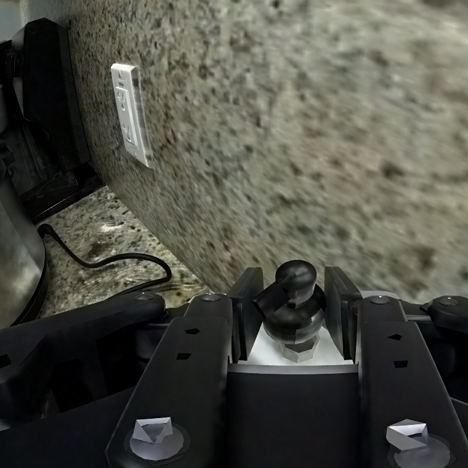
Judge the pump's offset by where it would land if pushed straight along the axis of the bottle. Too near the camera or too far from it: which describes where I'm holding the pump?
Too near the camera.

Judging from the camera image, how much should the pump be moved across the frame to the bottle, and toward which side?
3.6 mm toward the right
